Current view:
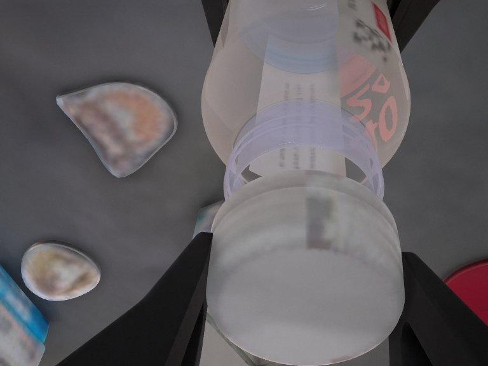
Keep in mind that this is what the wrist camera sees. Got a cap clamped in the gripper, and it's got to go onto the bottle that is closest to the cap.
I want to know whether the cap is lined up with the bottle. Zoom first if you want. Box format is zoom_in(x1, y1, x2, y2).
zoom_in(140, 76, 430, 366)
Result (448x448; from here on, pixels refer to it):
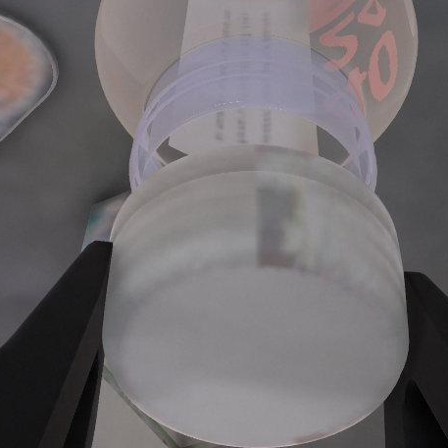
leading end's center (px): [251, 254]
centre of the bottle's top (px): [250, 202]
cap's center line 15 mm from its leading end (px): [252, 331]
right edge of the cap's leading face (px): [397, 257]
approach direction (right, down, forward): [0.09, -0.61, 0.79]
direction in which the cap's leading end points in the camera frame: [0.07, -0.60, 0.79]
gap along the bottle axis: 3 mm
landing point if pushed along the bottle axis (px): [252, 241]
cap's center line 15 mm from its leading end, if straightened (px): [250, 331]

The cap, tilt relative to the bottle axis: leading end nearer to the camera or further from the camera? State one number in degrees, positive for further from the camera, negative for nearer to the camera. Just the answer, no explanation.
0

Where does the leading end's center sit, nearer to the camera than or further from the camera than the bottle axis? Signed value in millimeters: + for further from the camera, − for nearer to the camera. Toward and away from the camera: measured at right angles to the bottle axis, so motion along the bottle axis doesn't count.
7

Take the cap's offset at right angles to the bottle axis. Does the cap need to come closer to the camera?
Yes.

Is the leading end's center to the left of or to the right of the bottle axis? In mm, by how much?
0 mm

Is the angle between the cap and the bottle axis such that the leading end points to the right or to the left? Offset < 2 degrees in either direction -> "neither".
neither

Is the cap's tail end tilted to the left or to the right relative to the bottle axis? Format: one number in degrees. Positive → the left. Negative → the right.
-1
